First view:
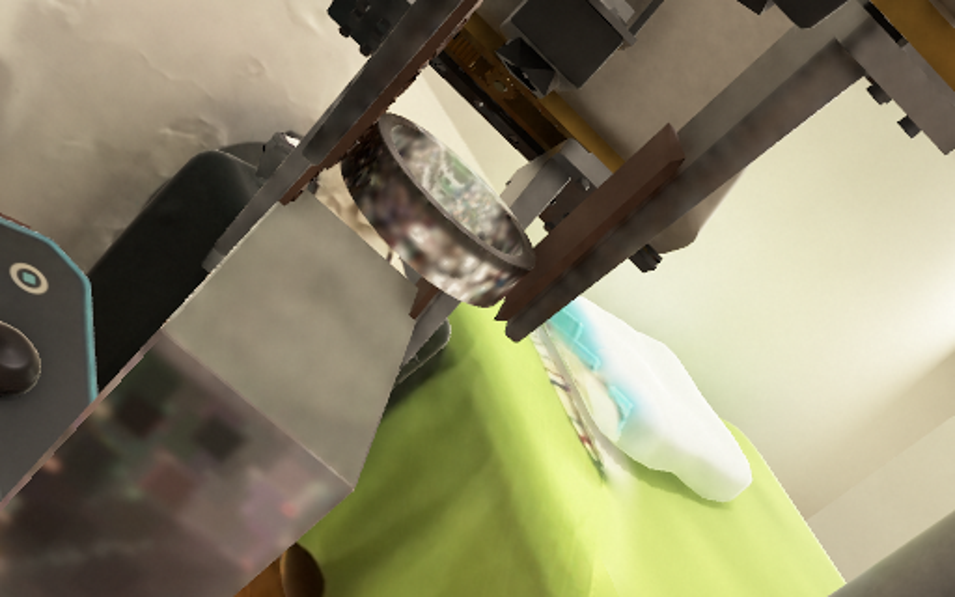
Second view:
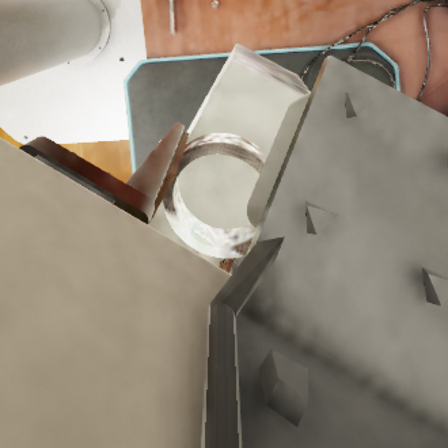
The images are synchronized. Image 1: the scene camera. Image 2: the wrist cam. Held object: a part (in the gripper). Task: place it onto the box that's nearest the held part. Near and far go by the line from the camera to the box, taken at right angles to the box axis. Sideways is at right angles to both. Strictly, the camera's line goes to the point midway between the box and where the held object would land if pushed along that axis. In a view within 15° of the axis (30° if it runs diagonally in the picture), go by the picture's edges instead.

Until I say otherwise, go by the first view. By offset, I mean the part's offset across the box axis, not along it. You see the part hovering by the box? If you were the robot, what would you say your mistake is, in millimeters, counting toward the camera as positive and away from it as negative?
+5.6 mm
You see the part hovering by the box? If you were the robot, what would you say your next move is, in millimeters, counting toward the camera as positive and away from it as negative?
-5.6 mm
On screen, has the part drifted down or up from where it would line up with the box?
Down
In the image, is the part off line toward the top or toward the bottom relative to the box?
Toward the bottom
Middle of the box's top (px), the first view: [324, 306]
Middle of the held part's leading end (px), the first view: [421, 229]
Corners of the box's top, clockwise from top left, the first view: [298, 177], [427, 295], [360, 493], [159, 324]
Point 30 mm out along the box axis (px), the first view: [413, 217]
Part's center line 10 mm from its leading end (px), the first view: [453, 195]
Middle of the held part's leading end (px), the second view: [222, 186]
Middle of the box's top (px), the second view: [226, 167]
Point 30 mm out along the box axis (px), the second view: [221, 199]
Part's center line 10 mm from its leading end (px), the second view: [220, 199]
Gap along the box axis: 31.3 mm
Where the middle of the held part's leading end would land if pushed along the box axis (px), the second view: [227, 154]
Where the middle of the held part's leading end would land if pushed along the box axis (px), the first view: [325, 323]
